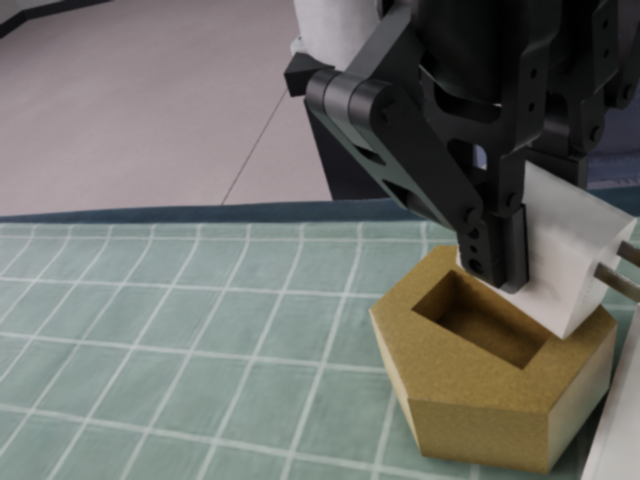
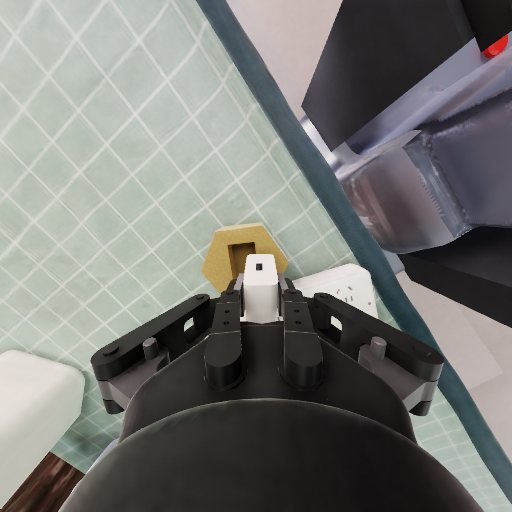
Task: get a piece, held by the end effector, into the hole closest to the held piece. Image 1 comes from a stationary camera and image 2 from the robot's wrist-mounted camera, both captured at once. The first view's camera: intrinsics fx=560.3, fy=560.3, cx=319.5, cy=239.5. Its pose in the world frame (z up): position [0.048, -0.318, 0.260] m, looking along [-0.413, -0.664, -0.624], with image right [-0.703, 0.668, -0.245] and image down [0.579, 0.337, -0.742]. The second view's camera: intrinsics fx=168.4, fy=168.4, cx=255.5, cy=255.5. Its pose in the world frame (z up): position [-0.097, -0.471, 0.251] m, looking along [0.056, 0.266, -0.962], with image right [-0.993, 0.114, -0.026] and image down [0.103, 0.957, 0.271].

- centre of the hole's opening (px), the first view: (483, 314)
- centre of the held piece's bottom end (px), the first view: (525, 286)
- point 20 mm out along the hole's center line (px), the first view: (479, 279)
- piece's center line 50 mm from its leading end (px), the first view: (547, 195)
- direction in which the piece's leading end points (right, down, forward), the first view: [0.12, 0.66, 0.74]
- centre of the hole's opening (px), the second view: (244, 267)
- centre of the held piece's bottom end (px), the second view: (260, 275)
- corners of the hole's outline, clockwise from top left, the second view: (227, 244), (254, 241), (260, 288), (234, 290)
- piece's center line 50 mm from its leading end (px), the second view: (261, 311)
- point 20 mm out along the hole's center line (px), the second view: (242, 274)
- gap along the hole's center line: 7 mm
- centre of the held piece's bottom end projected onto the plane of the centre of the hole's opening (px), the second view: (260, 273)
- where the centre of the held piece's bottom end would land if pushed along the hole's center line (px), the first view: (525, 297)

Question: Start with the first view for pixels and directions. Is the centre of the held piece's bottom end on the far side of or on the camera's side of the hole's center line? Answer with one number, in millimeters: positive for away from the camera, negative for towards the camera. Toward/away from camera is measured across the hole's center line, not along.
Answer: +9

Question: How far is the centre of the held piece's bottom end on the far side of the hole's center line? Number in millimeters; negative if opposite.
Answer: +9

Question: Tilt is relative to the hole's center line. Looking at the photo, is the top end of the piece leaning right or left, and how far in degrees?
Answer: Right, 9°

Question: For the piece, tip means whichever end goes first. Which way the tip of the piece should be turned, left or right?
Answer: It should be turned to the right.

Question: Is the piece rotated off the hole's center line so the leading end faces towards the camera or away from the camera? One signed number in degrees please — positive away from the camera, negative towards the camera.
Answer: +7

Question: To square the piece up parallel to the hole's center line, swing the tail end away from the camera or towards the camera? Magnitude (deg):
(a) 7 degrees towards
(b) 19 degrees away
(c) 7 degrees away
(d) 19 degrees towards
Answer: c

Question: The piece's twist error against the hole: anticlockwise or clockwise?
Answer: The twist error is clockwise.
